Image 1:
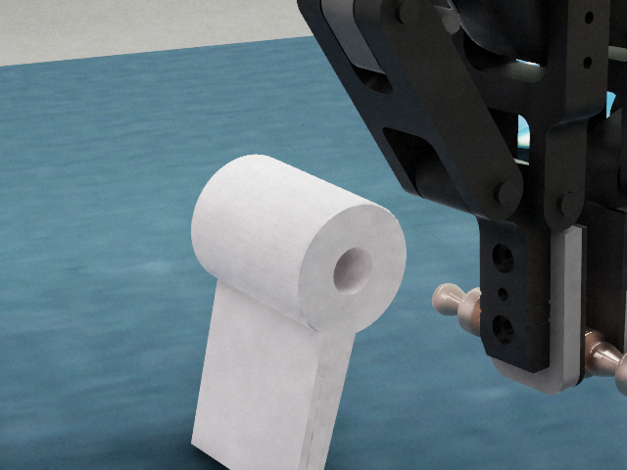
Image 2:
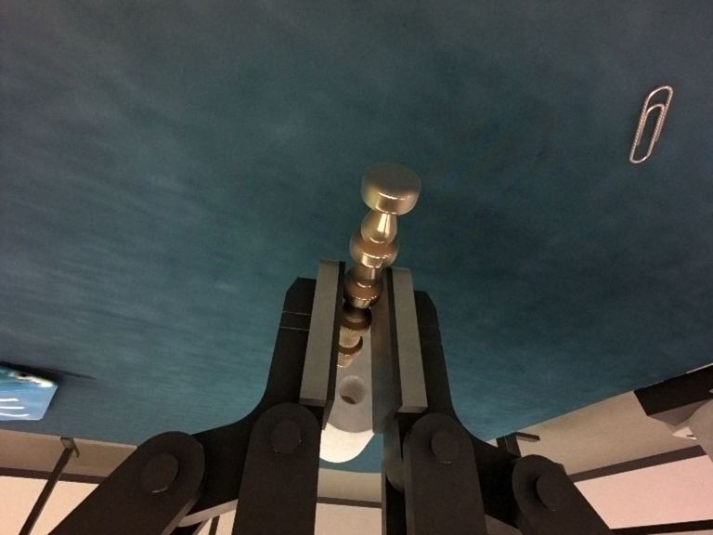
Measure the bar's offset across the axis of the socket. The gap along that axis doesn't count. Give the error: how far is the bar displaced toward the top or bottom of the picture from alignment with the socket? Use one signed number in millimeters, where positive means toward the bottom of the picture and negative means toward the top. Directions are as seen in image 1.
-3.6 mm

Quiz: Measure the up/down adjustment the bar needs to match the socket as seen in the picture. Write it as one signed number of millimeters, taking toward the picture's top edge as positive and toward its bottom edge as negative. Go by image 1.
-3.6 mm

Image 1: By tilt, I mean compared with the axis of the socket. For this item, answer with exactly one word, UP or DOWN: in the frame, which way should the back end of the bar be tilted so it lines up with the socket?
DOWN

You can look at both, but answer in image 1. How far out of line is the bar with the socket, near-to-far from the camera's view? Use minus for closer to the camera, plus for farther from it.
+7.7 mm

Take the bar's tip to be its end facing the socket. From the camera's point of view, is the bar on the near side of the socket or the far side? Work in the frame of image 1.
The far side.

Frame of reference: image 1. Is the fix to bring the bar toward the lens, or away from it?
Toward the lens, 7.7 mm.
